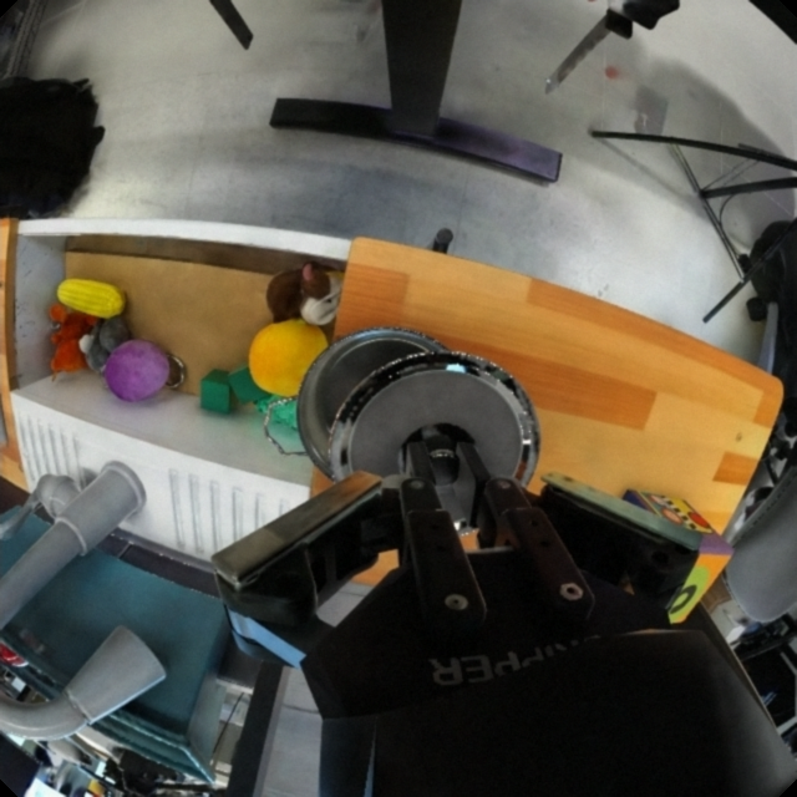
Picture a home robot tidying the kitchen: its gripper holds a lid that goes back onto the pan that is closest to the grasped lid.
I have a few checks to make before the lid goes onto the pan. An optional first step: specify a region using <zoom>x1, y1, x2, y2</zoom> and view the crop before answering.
<zoom>170, 250, 580, 660</zoom>
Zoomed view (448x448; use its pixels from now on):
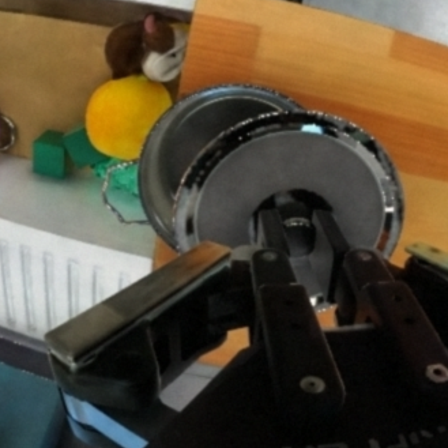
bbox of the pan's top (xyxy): [135, 84, 339, 273]
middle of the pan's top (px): x=236, y=186
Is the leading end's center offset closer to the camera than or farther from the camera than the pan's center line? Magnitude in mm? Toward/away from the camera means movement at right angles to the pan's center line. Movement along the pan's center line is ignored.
6.2 mm farther
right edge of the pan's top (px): x=339, y=181
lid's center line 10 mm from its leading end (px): x=295, y=237
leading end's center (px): x=291, y=225
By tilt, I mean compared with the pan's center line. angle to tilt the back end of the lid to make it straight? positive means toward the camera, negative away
+1.8°
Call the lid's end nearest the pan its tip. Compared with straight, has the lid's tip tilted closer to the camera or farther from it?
Closer to the camera.
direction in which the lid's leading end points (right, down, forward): [-0.05, -0.34, 0.94]
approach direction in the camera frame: [0.01, -0.31, 0.95]
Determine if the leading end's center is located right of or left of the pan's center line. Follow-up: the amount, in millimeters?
23.9 mm right
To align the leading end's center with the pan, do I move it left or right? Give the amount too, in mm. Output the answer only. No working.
23.9 mm left
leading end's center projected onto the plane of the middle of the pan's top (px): x=286, y=196
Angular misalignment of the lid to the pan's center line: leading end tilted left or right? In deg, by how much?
3.1° left
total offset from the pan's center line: 24.7 mm
